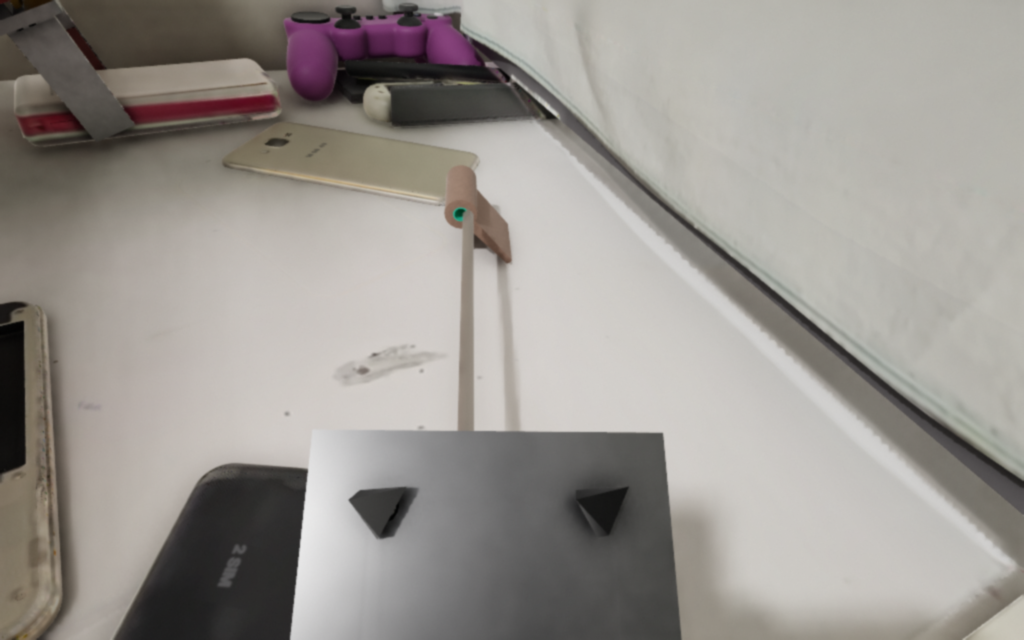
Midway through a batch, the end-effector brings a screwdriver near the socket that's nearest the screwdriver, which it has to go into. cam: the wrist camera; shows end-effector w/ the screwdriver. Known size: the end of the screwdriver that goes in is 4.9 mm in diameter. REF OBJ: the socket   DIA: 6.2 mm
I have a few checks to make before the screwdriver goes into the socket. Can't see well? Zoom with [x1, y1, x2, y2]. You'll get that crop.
[410, 150, 510, 250]
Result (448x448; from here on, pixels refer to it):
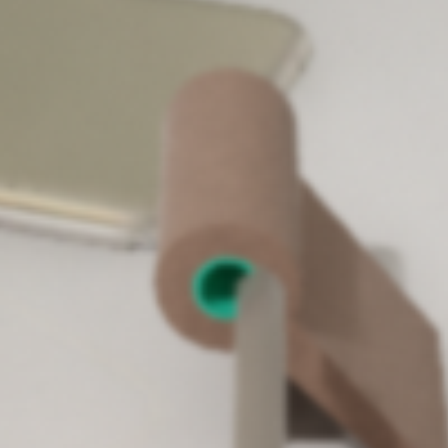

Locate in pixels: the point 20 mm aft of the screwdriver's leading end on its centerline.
(259, 366)

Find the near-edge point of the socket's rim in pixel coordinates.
(228, 262)

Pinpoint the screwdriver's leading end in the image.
(260, 266)

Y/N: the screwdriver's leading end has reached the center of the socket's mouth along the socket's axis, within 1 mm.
No

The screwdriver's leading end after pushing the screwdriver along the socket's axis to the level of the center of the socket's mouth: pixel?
(260, 221)

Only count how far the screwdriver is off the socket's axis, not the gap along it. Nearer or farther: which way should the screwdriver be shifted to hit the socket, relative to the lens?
Farther

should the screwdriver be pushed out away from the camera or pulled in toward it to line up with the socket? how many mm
pushed out away from the camera, 8.1 mm

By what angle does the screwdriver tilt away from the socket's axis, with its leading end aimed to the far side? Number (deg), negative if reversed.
0

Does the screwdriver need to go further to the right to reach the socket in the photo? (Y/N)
N

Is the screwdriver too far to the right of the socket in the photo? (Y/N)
Y

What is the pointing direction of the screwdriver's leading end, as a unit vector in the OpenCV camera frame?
[-0.05, -0.63, 0.77]

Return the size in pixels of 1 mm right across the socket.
9.3

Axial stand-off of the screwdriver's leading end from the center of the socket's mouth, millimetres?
10.0 mm
